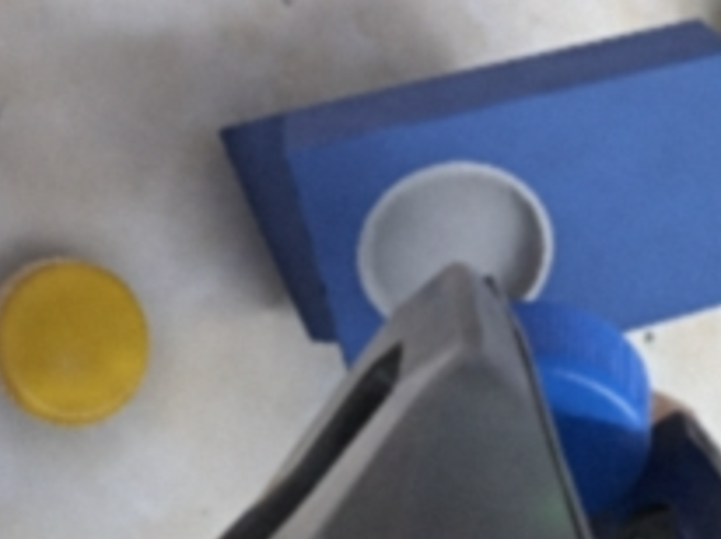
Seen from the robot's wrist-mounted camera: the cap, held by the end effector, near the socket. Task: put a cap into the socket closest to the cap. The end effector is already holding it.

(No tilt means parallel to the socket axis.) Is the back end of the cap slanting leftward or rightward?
It slants leftward.

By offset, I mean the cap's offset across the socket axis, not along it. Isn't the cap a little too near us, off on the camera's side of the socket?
Yes

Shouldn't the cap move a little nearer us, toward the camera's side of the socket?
No

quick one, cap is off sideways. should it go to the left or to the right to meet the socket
to the left
